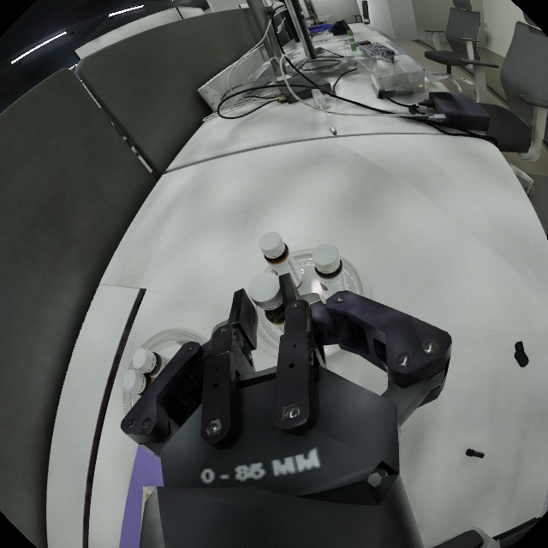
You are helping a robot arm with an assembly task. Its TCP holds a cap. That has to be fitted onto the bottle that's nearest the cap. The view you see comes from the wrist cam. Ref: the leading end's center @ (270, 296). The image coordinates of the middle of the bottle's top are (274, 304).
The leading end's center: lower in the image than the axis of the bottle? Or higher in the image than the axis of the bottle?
lower
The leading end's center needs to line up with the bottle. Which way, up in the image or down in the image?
up
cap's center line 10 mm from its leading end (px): (265, 289)
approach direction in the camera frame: [0.32, 0.50, 0.80]
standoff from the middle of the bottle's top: 28.8 mm
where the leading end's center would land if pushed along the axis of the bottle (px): (283, 312)
